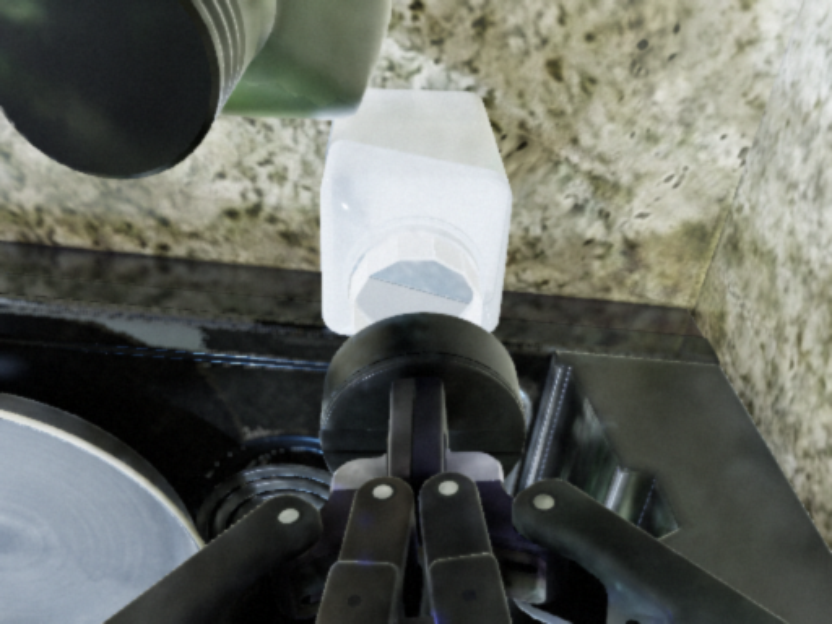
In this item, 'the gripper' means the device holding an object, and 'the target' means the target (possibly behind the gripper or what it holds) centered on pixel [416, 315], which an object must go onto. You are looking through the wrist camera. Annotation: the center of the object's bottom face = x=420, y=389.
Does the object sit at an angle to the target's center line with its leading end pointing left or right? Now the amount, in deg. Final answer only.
1° left
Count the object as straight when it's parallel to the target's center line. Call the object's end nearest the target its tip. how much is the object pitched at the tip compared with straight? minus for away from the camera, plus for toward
+4°
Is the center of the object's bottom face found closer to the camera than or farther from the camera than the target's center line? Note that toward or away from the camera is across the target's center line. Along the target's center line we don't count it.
closer
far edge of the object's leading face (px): x=423, y=458
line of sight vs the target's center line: 32°
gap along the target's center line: 63 mm
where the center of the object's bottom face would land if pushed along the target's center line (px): x=415, y=280
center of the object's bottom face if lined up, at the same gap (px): x=421, y=428
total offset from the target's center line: 14 mm
